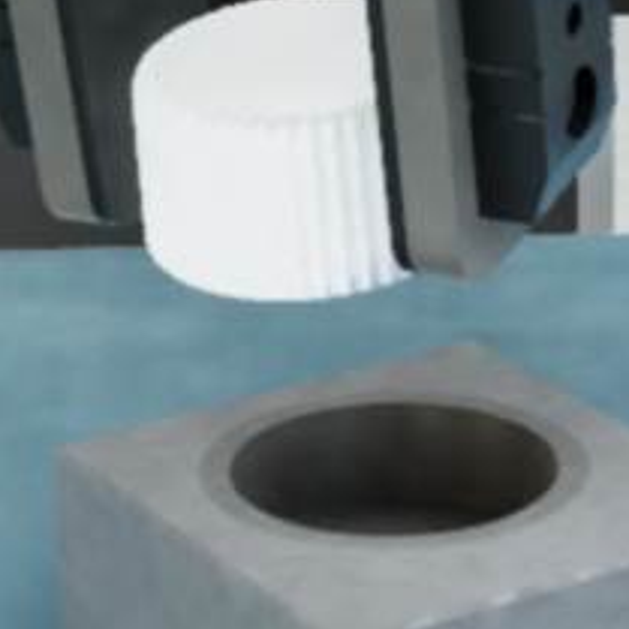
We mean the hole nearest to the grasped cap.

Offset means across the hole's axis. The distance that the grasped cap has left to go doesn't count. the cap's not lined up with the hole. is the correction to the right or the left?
to the right
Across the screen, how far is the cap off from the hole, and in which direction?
7.1 mm to the left
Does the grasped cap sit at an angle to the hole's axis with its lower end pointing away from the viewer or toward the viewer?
away
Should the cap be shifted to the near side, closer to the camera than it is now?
No
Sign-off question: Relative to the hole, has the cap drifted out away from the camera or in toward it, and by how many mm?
In toward the camera, 3.4 mm
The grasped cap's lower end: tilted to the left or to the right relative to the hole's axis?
right
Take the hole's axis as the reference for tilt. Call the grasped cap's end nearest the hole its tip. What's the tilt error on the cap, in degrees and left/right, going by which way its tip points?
4° right
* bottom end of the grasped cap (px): (310, 225)
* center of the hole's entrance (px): (393, 467)
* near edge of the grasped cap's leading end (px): (311, 302)
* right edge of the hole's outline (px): (559, 463)
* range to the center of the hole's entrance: 41.7 cm
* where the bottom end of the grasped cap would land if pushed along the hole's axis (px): (317, 484)
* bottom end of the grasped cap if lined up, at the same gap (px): (389, 210)
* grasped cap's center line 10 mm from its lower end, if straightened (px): (307, 121)
